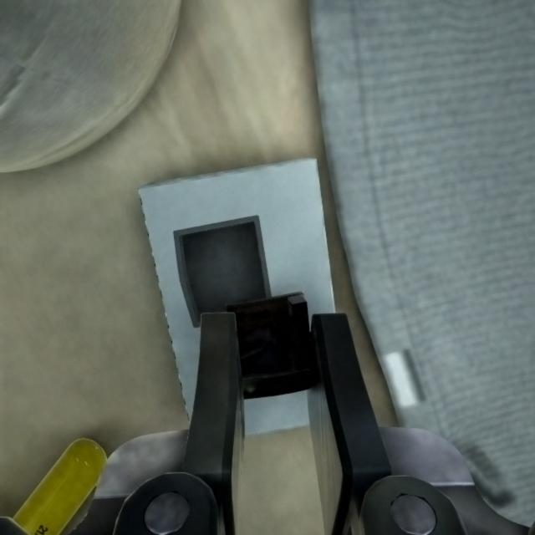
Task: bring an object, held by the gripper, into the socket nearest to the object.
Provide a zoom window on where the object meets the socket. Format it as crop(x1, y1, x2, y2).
crop(130, 150, 450, 470)
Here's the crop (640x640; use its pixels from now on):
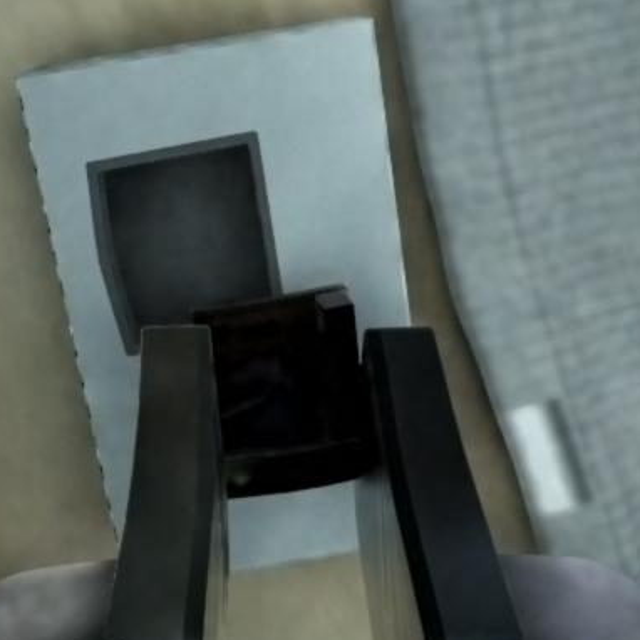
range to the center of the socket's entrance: 11.3 cm

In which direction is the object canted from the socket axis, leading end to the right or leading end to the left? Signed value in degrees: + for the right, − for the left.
-1

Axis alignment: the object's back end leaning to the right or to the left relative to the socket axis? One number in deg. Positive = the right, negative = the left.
1

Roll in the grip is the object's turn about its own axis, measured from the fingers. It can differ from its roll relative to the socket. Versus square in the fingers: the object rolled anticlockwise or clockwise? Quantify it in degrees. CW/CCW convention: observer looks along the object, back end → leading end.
6° anticlockwise
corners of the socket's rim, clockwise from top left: (90, 169), (249, 143), (277, 320), (126, 346)
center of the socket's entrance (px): (186, 247)

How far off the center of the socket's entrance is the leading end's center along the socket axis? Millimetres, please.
Can't tell exactly from nearly end-on: roughly 5 to 17 mm. A look from the side would help.
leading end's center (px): (276, 382)

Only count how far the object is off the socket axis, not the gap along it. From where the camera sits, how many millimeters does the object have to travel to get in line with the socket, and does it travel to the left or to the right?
8.6 mm, to the left

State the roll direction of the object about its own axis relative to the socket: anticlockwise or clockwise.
clockwise

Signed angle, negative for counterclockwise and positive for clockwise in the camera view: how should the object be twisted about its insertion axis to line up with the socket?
-2°
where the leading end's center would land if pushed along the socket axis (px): (267, 343)
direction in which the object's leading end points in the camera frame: [-0.10, -0.23, 0.97]

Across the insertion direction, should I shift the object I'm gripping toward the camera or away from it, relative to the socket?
I should shift it toward the camera.

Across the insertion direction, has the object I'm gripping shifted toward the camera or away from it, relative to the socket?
It has shifted away from the camera.
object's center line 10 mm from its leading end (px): (285, 420)

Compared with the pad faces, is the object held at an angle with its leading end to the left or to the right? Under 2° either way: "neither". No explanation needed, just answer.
left
